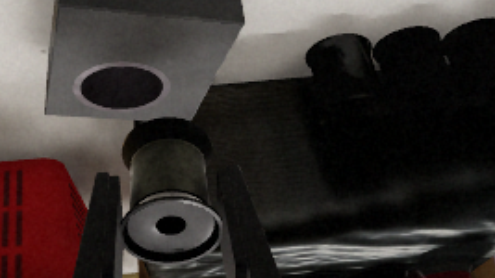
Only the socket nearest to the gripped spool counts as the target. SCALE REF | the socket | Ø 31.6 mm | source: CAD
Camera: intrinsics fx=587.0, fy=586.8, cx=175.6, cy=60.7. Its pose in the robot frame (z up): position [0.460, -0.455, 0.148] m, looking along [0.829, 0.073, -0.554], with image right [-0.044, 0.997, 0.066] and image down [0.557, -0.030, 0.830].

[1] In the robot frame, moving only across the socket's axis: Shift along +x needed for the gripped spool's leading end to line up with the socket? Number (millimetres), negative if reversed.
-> 10.2
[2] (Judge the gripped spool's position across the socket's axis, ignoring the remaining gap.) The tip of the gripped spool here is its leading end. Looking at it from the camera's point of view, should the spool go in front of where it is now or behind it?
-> behind
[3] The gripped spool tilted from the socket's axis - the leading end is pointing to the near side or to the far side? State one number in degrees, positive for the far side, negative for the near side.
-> 19
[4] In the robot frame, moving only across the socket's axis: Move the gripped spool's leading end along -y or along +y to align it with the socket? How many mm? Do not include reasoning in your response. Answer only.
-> 15.2 mm -y
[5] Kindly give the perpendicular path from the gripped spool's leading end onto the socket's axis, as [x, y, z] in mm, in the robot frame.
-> [10.2, -15.2, 0.0]
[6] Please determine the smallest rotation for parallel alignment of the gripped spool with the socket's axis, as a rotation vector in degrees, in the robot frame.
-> [-2, 19, 0]
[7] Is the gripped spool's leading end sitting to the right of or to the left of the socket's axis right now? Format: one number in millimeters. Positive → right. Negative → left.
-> 15.4
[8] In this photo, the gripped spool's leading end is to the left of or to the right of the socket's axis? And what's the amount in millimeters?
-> 15.4 mm right
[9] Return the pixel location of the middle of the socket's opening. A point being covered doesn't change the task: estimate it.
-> (122, 88)
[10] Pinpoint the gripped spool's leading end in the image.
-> (167, 150)
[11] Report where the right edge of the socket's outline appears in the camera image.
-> (163, 87)
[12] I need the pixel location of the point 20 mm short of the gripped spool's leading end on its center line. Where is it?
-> (169, 196)
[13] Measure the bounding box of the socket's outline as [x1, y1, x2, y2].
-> [80, 66, 162, 109]
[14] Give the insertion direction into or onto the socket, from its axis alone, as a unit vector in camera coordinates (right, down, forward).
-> [-0.07, -0.83, 0.55]
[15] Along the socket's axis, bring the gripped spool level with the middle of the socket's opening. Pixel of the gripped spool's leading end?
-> (162, 73)
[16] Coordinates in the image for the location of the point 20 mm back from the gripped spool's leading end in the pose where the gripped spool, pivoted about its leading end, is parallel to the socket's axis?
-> (170, 207)
